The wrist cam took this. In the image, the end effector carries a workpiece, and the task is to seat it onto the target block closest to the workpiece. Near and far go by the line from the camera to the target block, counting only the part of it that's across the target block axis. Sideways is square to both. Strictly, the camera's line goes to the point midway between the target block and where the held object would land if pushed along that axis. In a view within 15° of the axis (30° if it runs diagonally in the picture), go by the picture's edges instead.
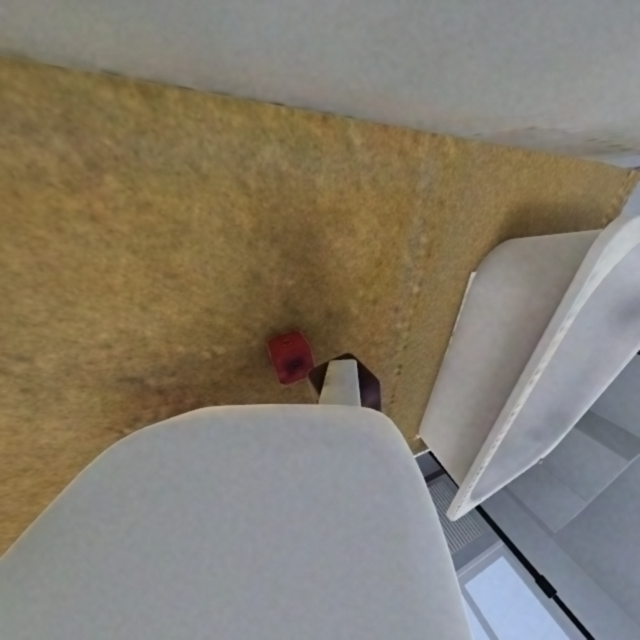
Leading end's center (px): x=331, y=377
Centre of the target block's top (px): x=295, y=367
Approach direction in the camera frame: [-0.37, -0.42, 0.83]
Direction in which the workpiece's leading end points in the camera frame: [-0.42, -0.40, 0.82]
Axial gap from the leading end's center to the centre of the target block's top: 31.2 mm
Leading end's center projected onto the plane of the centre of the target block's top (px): x=316, y=354

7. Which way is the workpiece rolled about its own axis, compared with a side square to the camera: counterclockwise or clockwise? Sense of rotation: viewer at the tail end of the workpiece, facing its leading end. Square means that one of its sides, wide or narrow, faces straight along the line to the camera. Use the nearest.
Clockwise

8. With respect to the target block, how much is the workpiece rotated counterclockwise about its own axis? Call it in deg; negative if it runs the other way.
+1

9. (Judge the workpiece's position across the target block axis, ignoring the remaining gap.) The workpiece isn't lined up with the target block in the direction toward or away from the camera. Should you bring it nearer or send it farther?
Farther

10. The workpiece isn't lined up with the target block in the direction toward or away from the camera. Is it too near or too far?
Too near

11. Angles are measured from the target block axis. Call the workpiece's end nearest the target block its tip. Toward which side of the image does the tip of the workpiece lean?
Left

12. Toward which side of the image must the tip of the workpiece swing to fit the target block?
Right
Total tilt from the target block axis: 4 degrees
